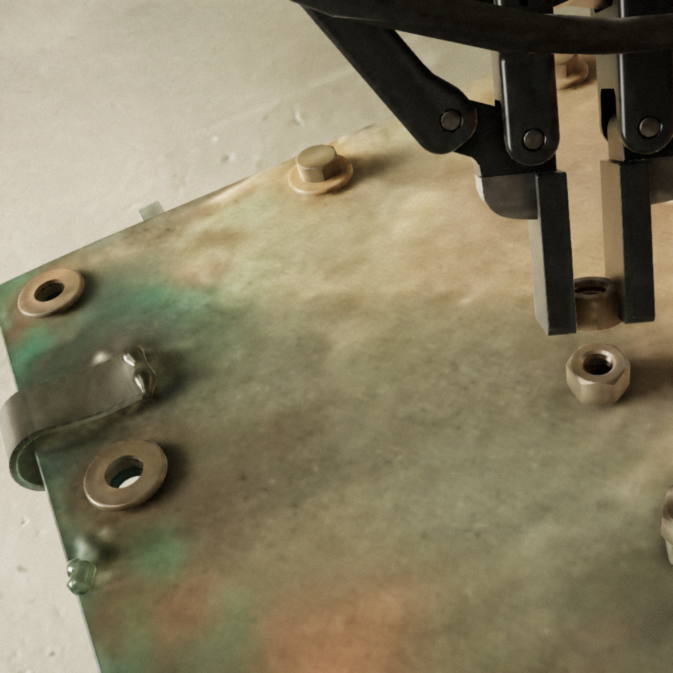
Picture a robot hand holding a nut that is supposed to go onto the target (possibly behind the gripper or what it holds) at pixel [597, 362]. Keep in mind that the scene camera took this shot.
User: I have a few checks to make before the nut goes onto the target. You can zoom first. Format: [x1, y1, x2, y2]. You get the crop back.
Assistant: [493, 260, 673, 440]
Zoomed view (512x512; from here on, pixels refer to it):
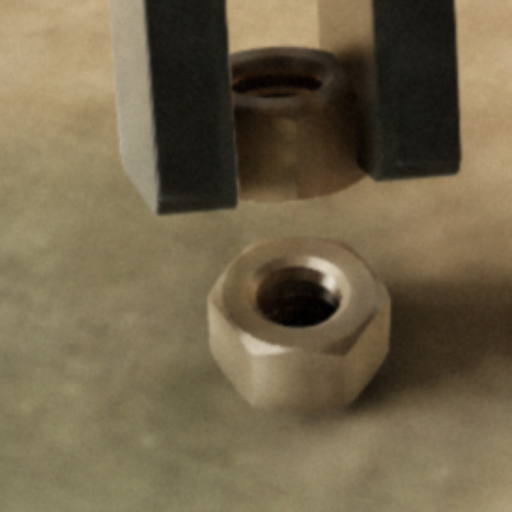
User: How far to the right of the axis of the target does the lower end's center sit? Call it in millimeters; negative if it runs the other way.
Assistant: -1.6
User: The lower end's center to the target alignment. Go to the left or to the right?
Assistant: right
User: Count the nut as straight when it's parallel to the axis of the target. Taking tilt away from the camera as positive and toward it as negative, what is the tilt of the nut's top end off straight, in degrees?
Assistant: +20.7°
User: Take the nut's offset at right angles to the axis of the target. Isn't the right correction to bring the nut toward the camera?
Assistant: No
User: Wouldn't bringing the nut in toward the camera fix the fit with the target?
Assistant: No
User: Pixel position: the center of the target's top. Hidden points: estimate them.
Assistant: (298, 291)
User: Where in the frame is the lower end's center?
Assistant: (278, 169)
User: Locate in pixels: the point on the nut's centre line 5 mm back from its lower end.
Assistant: (277, 116)
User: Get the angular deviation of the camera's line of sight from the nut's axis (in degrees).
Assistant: 65.5 degrees
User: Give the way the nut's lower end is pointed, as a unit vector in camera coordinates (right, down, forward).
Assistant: [0.13, 0.90, 0.41]
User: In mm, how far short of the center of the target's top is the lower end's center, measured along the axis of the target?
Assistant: 17.9 mm
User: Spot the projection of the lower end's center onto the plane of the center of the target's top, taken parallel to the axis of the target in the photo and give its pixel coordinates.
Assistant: (280, 307)
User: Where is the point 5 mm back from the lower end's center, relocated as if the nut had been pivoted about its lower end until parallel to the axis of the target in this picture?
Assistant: (278, 128)
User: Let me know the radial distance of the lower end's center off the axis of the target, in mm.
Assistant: 2.6 mm
